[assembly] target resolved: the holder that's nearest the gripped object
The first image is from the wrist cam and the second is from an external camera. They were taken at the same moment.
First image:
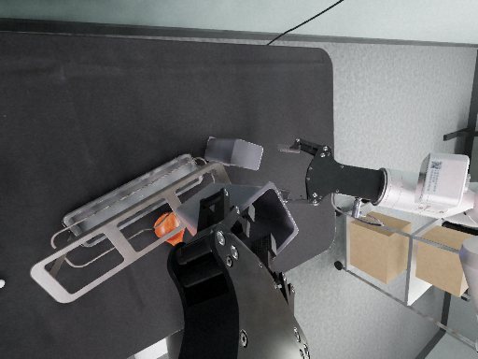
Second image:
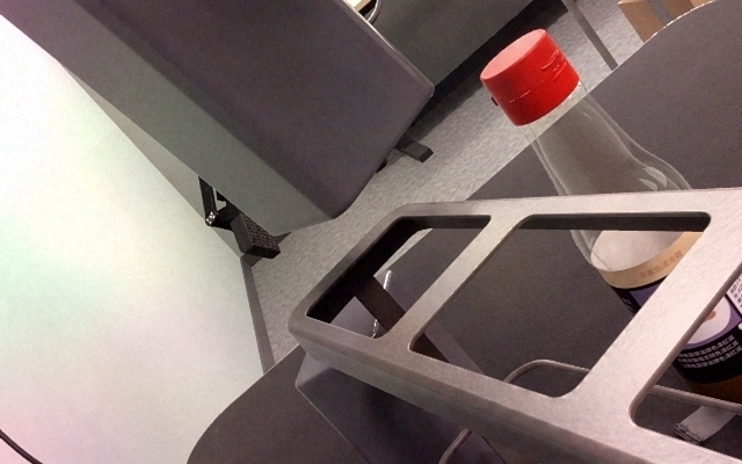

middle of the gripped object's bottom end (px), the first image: (204, 209)
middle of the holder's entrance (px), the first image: (202, 193)
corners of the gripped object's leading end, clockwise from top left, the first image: (173, 210), (213, 180), (230, 208), (194, 238)
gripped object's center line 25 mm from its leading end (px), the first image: (211, 212)
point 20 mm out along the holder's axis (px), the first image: (207, 196)
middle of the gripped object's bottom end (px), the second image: (349, 167)
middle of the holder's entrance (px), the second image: (390, 270)
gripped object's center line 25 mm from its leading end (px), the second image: (277, 104)
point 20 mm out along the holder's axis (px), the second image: (346, 219)
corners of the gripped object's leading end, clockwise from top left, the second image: (353, 130), (444, 82), (343, 219), (269, 239)
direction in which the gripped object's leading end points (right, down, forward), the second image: [0.73, 0.63, 0.26]
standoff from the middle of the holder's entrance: 3.31 cm
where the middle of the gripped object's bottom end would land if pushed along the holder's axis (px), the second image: (425, 256)
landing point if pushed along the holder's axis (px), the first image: (196, 202)
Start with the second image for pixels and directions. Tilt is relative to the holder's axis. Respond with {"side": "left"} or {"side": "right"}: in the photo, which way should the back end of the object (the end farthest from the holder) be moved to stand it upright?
{"side": "right"}
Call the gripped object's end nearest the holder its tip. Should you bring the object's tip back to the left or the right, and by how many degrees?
The left, 8°
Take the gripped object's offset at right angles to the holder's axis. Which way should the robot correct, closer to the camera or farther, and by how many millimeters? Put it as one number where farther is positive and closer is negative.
+10.9 mm
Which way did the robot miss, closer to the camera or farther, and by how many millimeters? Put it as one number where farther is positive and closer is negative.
-10.9 mm
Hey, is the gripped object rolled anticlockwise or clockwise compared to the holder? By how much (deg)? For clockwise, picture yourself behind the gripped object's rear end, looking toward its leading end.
anticlockwise, 4 deg
